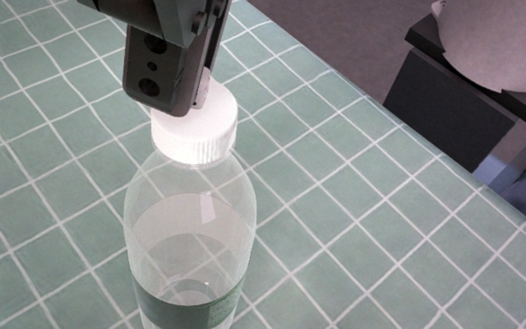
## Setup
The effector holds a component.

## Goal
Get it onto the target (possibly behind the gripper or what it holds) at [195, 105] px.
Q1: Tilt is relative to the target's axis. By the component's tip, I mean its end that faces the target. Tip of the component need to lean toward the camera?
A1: No

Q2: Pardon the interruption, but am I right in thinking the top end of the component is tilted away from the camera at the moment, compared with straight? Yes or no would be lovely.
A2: Yes

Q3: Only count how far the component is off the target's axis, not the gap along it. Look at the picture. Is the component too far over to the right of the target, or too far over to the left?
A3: left

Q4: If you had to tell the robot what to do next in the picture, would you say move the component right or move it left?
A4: I'd say move it right.
